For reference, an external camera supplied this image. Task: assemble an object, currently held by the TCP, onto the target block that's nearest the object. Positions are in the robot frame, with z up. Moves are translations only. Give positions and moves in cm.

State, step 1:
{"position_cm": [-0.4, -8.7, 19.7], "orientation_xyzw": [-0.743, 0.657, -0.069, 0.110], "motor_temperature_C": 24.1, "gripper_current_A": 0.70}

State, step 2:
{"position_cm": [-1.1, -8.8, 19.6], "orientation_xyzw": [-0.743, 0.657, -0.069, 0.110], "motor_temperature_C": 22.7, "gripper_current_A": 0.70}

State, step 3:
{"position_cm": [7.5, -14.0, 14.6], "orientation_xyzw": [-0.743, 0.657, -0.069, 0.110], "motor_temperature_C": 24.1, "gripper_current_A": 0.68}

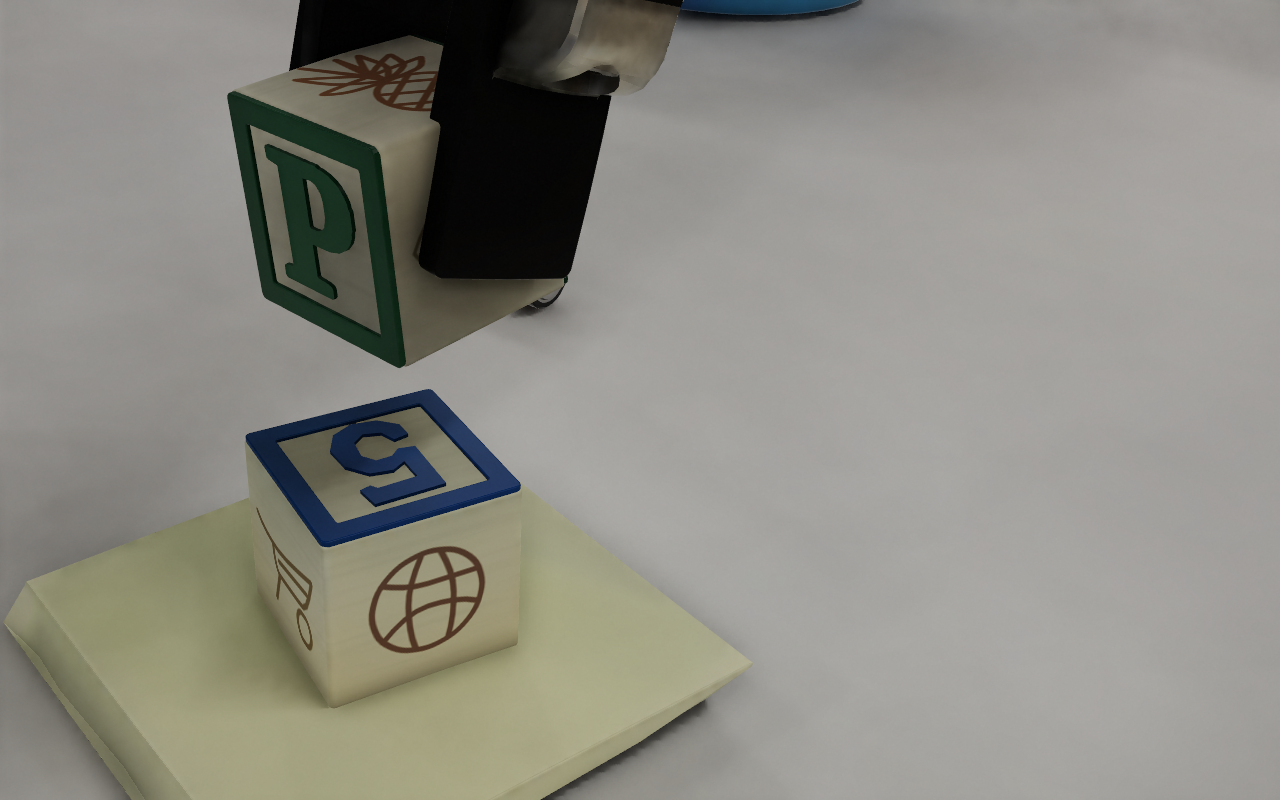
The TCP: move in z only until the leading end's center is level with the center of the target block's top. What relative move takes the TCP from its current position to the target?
[0.0, 0.0, -2.3]

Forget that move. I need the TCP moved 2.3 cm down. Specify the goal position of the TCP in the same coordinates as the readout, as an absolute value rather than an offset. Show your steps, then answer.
Now at [7.5, -14.0, 14.6]
Move by [0.0, 0.0, -2.3]
x: 7.5 + 0.0 = 7.5
y: -14.0 + 0.0 = -14.0
z: 14.6 - 2.3 = 12.3
Answer: [7.5, -14.0, 12.3]
